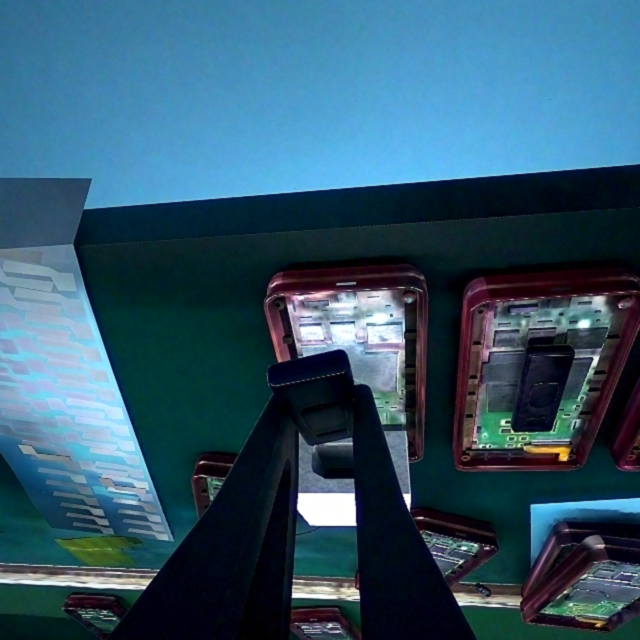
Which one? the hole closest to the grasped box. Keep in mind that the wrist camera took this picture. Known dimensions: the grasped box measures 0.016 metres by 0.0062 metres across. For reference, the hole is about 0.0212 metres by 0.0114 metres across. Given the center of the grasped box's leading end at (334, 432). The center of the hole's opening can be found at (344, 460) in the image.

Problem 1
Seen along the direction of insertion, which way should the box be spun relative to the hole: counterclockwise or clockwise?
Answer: It should be spun clockwise.
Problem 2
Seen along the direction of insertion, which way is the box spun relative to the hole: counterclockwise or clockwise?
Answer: It's spun counterclockwise.
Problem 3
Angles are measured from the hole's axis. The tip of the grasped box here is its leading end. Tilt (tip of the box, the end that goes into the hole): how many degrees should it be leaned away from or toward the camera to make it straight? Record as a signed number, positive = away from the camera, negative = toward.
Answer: -5°
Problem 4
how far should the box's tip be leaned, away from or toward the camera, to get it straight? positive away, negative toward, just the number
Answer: -5°
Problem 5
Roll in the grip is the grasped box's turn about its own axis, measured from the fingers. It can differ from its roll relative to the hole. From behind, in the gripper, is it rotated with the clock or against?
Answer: against
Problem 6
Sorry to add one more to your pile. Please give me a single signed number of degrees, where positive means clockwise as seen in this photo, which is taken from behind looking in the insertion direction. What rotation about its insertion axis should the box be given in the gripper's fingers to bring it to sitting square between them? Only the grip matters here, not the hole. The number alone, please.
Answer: 11
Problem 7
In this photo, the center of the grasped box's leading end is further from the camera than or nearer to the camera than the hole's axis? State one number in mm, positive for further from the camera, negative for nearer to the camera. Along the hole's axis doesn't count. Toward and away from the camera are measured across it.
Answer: 0
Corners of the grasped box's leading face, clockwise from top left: (304, 429), (360, 417), (364, 436), (307, 448)
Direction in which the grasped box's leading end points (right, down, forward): [0.14, 0.48, 0.86]
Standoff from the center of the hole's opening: 24 mm
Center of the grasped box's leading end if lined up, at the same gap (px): (335, 433)
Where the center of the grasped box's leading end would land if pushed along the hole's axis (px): (343, 459)
